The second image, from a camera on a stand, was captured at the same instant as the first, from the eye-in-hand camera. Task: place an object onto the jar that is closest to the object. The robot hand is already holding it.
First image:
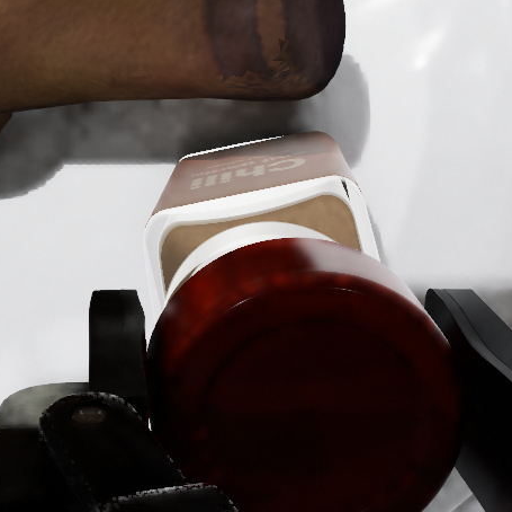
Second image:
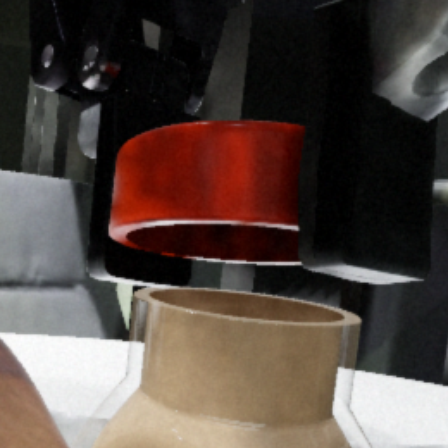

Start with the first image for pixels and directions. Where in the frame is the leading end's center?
(289, 372)
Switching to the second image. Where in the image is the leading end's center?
(236, 245)
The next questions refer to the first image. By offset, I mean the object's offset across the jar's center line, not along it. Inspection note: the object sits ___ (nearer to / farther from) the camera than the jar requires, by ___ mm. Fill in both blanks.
Nearer to, 0.7 mm
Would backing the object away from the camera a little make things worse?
No
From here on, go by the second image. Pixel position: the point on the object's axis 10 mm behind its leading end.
(240, 188)
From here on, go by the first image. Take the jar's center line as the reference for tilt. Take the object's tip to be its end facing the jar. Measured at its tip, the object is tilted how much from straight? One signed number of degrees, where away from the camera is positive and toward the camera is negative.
-8°
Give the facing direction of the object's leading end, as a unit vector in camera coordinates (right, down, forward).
[0.02, -0.19, 0.98]
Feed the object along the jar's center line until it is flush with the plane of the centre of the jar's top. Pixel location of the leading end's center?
(287, 352)
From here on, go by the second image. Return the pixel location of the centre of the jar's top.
(244, 303)
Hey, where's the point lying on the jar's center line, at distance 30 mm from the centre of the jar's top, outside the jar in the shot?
(264, 125)
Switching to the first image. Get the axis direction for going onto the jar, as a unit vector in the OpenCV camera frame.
[0.19, -0.07, 0.98]
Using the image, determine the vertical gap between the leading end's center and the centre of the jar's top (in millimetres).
9.6
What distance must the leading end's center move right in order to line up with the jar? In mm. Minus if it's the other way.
-2.4
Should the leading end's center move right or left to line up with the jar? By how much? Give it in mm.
2.4 mm left
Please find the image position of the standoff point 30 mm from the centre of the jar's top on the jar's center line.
(274, 431)
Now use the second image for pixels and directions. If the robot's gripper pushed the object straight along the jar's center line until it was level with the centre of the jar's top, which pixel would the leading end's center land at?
(230, 300)
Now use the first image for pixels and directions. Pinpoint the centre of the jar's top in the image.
(272, 356)
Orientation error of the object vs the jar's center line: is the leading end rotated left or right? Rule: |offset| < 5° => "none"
Left
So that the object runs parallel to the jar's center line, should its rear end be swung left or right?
Left
